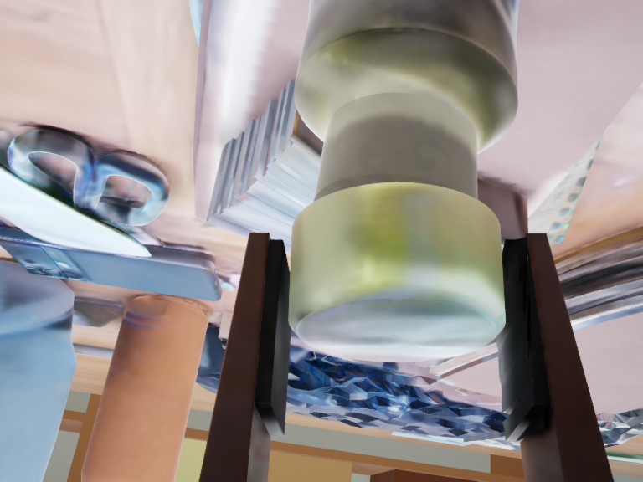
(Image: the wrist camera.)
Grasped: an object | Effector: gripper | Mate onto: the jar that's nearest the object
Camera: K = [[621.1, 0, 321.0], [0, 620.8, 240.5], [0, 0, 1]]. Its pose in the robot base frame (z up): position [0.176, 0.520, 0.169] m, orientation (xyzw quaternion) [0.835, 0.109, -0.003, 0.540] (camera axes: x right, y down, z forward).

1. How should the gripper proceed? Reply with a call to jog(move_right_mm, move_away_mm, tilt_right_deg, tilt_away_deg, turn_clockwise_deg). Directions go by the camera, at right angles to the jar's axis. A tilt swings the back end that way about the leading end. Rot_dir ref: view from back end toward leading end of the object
jog(-0.6, 2.7, -5, 1, 0)
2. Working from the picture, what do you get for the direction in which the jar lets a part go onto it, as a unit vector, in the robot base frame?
[0.00, 0.00, -1.00]
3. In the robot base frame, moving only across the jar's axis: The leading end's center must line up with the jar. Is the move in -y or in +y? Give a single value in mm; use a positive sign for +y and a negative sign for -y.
-2.8
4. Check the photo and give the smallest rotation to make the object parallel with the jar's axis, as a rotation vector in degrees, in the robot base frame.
[2, -5, 0]
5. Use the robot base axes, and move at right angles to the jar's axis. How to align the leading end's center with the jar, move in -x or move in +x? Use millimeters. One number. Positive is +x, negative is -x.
0.1
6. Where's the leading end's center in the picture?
(394, 238)
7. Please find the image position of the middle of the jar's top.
(393, 216)
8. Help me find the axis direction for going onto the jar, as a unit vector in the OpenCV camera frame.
[0.12, -0.90, 0.42]
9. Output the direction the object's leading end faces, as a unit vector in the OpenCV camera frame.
[0.03, -0.90, 0.44]
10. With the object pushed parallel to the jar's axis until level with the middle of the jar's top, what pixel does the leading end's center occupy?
(396, 211)
